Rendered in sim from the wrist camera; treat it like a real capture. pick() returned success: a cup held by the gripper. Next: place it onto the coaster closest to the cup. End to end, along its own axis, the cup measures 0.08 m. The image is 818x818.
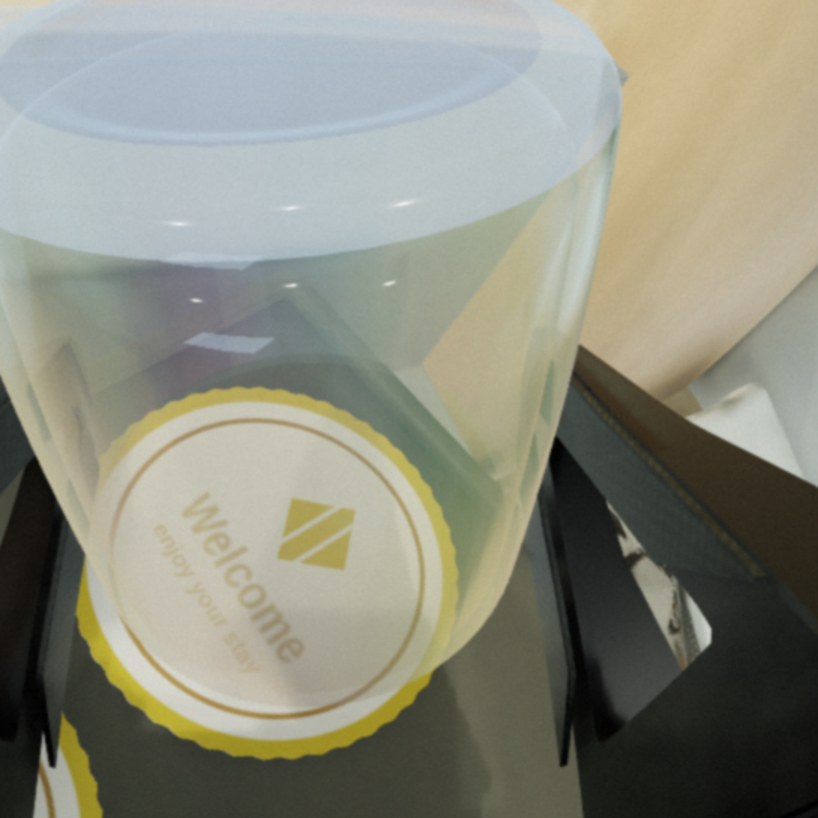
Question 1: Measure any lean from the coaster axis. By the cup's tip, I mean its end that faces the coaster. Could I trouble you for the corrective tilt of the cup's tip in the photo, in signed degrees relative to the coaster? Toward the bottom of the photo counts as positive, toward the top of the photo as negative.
-11°

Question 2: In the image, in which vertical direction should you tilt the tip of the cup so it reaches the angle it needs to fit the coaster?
Up

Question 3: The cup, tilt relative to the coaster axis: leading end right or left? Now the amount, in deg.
Right, 19°

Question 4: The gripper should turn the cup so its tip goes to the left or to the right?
So the tip goes to the left.
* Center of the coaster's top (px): (274, 559)

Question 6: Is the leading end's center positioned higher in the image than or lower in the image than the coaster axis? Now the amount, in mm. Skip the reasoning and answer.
Higher, 3.1 mm

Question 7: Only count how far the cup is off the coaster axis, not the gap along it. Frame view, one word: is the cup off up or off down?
up
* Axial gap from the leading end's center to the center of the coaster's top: 24.7 mm
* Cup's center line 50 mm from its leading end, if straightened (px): (433, 345)
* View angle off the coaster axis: 21°
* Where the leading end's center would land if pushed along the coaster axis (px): (269, 544)
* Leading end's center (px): (305, 503)
